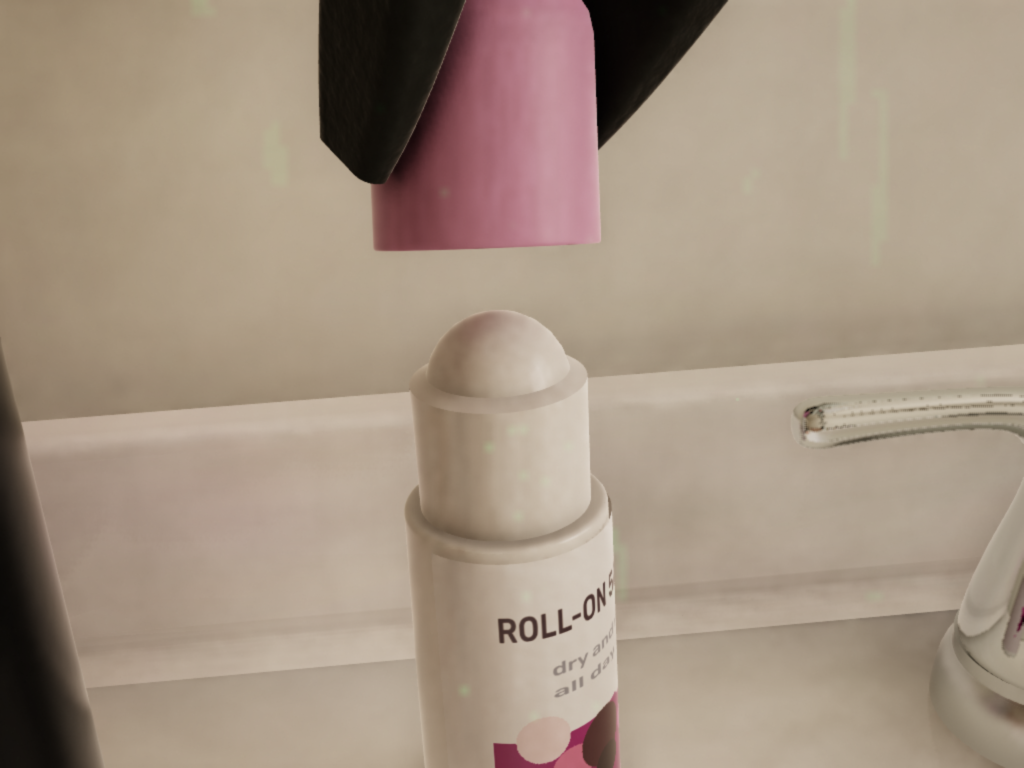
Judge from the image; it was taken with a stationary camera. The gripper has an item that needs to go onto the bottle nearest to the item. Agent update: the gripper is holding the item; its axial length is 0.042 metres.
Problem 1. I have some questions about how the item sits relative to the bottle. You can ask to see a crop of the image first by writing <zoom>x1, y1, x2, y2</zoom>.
<zoom>280, 0, 740, 460</zoom>
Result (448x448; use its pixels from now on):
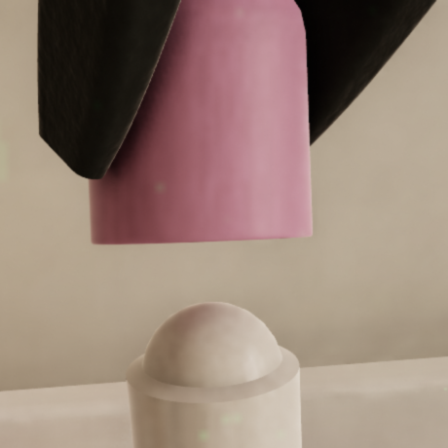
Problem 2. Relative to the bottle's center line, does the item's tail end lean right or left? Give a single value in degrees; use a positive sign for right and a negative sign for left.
+1.3
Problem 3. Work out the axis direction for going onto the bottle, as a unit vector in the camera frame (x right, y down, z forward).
[0.05, 0.92, 0.38]
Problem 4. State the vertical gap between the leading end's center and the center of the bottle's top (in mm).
12
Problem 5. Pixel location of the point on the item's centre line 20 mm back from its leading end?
(197, 117)
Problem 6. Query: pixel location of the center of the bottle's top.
(208, 306)
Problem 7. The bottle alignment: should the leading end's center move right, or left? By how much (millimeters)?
0 mm
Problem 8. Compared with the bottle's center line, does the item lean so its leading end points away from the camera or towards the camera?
towards
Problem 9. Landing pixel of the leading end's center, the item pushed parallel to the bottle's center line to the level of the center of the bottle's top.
(206, 306)
